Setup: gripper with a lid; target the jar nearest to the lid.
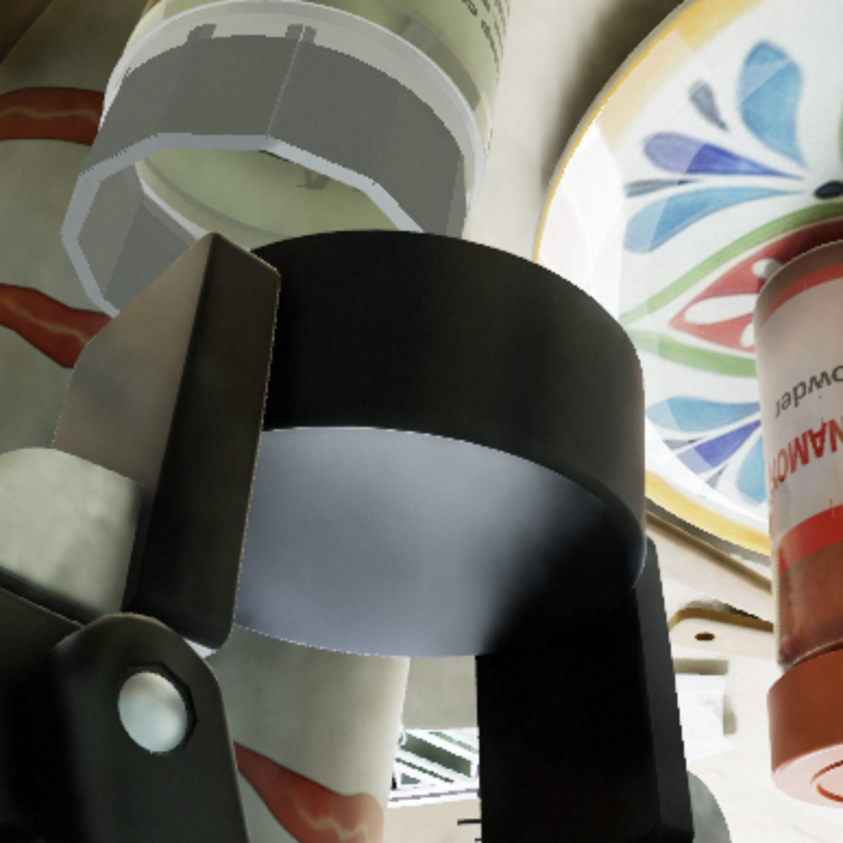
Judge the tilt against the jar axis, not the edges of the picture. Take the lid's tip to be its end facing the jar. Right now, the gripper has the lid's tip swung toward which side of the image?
Left

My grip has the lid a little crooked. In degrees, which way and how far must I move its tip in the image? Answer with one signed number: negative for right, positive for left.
-4.1°

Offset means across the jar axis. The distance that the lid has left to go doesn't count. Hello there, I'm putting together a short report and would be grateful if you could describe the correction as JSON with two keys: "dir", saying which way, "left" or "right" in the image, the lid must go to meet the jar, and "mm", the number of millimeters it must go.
{"dir": "left", "mm": 18}

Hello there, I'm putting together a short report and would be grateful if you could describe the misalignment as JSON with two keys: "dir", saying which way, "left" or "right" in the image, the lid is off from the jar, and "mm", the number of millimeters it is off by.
{"dir": "right", "mm": 18}

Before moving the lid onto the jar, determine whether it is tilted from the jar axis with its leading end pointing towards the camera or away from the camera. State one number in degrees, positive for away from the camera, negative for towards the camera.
1.5

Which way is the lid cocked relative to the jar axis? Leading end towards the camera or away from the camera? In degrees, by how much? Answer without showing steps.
1.5 degrees away
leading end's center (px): (396, 390)
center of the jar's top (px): (251, 280)
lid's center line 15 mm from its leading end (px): (383, 519)
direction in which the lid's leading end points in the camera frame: [0.07, -0.83, 0.56]
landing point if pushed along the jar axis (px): (412, 304)
